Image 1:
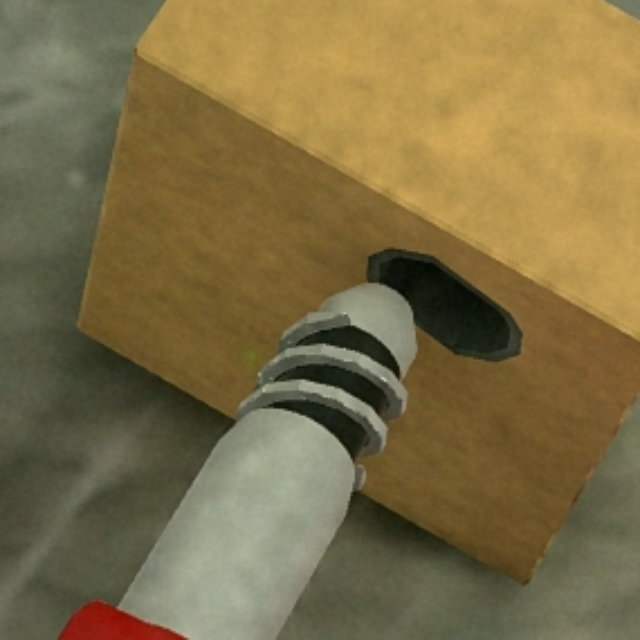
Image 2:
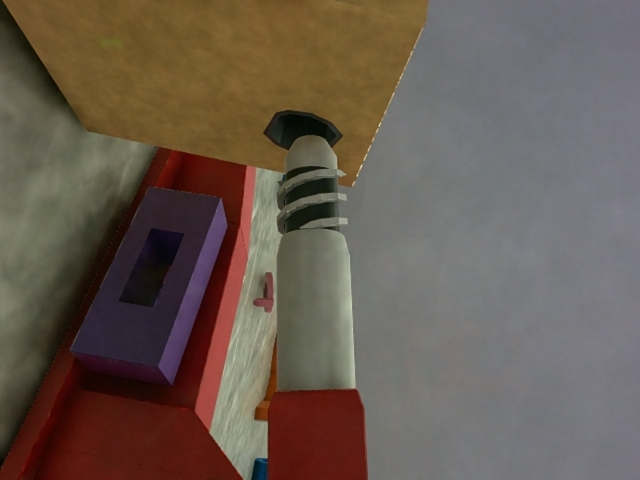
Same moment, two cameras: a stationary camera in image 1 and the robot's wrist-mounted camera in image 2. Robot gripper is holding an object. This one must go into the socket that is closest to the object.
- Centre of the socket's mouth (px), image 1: x=443, y=305
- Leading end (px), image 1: x=383, y=305
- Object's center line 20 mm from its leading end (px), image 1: x=301, y=444
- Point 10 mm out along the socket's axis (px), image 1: x=398, y=381
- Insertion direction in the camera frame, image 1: [0.46, -0.76, 0.46]
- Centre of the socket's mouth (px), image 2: x=302, y=134
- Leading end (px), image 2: x=310, y=141
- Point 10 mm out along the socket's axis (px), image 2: x=293, y=174
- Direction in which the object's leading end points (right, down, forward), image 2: [-0.03, -0.96, 0.27]
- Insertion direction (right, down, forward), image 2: [0.17, -0.93, 0.32]
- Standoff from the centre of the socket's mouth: 4 mm
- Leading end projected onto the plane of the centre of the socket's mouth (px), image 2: x=313, y=124
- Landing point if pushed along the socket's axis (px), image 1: x=403, y=272

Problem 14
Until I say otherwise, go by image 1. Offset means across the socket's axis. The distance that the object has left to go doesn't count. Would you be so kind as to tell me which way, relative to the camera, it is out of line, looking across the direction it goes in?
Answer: Toward the camera

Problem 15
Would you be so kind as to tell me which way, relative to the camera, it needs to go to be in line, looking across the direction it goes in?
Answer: Away from the camera

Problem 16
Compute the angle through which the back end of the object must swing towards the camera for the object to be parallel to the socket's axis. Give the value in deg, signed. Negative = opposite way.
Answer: -12

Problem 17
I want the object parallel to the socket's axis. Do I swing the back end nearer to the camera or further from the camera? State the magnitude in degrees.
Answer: 12° further

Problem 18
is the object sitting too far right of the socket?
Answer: no

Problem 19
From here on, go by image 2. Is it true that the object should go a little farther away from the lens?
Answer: Yes

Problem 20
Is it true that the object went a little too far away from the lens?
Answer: No

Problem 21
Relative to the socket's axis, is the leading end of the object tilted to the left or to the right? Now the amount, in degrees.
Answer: 12° left

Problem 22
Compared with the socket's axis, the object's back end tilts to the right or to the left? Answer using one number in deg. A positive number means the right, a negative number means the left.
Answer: 12
